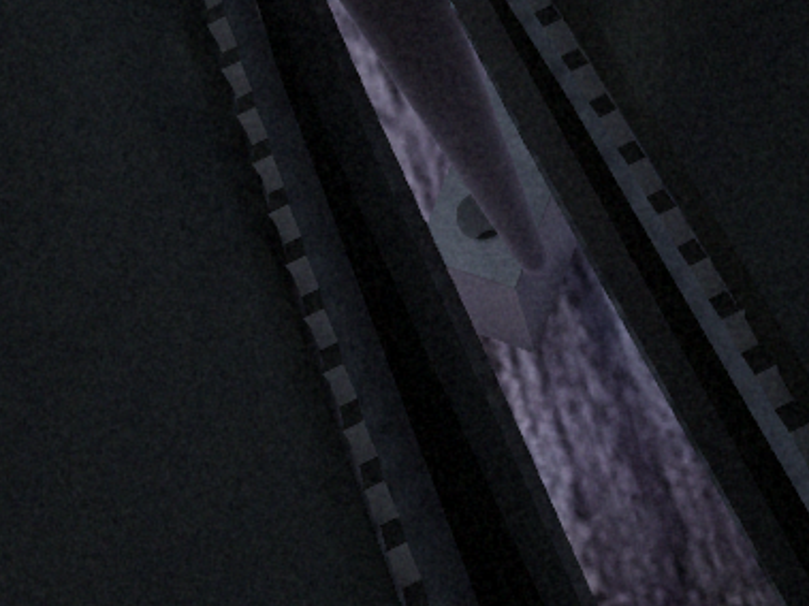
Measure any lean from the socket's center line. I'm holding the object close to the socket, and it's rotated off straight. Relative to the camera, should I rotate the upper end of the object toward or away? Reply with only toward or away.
away
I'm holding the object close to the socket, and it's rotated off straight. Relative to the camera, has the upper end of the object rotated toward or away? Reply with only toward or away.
toward
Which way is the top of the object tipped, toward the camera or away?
toward
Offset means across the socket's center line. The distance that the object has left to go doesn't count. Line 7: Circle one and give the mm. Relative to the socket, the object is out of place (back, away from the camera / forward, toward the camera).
Forward, toward the camera, 9 mm
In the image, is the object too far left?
No
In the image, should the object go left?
Yes
